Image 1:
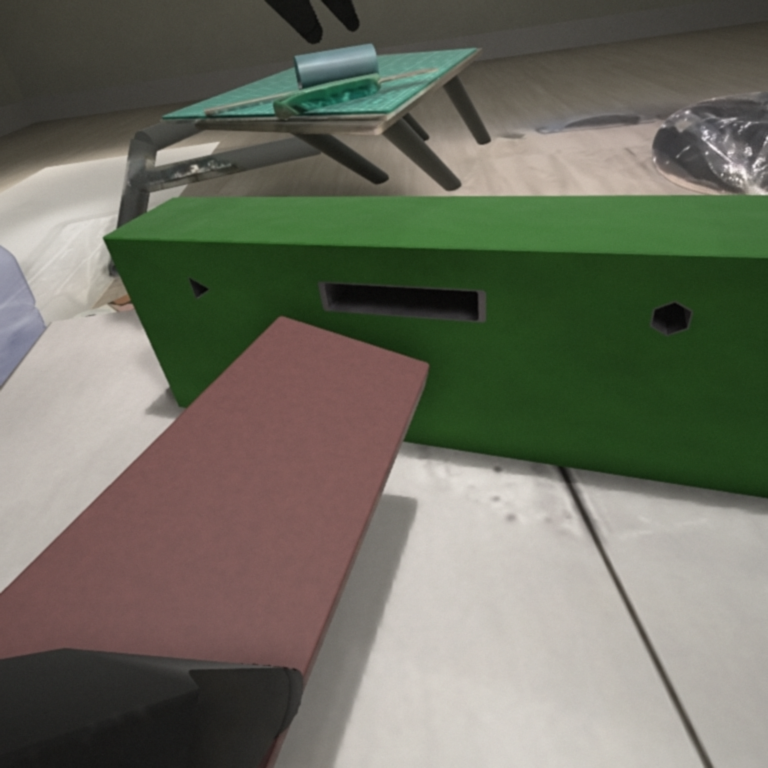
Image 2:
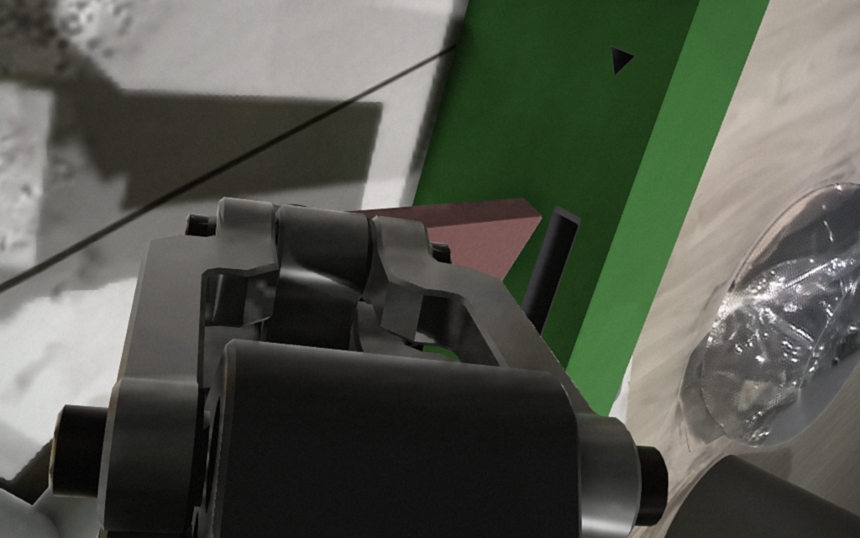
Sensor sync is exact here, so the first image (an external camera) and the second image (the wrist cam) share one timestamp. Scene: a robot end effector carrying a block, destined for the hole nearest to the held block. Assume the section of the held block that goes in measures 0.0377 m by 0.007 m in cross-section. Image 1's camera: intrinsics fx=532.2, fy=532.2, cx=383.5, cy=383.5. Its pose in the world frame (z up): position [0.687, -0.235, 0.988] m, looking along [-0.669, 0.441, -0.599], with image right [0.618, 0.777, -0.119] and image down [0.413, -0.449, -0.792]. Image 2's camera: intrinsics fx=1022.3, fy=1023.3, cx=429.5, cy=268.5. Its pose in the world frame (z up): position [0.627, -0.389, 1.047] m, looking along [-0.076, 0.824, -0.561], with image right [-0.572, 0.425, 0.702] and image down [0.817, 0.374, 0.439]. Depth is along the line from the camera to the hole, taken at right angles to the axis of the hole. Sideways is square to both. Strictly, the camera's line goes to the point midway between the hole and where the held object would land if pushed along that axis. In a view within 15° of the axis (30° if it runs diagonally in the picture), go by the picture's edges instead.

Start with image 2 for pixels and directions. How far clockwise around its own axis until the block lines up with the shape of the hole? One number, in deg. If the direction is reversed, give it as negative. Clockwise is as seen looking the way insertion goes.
-15
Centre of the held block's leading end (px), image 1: (352, 350)
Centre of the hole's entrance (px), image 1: (398, 301)
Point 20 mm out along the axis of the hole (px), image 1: (369, 347)
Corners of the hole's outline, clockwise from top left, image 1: (323, 282), (478, 291), (478, 320), (329, 309)
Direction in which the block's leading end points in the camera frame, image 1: [0.33, -0.60, 0.73]
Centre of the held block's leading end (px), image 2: (497, 265)
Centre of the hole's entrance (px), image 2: (542, 288)
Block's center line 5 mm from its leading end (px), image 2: (484, 267)
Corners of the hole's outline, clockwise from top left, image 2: (554, 211), (578, 224), (530, 362), (508, 348)
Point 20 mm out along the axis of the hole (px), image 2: (492, 300)
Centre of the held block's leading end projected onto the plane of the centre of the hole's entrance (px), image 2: (537, 258)
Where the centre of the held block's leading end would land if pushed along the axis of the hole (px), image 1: (376, 314)
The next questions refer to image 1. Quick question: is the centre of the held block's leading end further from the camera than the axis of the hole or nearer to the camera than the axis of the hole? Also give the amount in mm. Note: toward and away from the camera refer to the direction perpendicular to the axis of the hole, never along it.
Further, 7.1 mm
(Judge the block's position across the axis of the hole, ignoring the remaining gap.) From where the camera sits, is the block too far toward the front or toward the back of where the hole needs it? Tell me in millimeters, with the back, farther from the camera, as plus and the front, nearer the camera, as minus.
+7.1 mm
